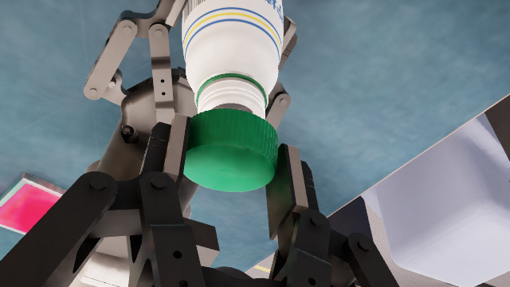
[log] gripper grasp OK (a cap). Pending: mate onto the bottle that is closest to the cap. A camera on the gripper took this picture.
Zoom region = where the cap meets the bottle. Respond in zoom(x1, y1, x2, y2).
zoom(40, 0, 310, 270)
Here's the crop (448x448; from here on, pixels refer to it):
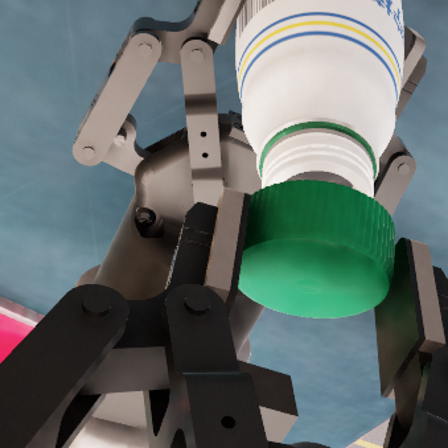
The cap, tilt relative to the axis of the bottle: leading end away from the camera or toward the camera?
Toward
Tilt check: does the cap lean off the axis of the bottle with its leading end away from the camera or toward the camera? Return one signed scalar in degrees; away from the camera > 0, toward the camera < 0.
-9
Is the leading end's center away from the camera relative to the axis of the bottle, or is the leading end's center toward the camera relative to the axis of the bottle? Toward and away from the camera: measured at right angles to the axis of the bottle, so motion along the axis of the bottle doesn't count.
Toward
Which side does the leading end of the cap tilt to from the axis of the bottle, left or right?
Right
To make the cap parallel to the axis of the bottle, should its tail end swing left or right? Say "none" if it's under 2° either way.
Right
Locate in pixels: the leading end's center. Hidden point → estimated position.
(317, 228)
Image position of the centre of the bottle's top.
(317, 201)
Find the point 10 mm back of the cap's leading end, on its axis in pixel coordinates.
(313, 260)
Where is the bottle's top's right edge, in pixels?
(372, 203)
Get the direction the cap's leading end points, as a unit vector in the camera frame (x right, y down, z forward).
[0.07, -0.83, 0.55]
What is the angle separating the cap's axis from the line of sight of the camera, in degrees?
56
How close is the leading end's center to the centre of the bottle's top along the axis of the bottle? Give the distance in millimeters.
29 mm
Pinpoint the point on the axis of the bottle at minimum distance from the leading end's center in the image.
(316, 275)
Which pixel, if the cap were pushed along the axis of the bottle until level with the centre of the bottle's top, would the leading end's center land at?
(318, 154)
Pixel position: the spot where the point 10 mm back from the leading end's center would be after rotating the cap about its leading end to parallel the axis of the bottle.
(316, 256)
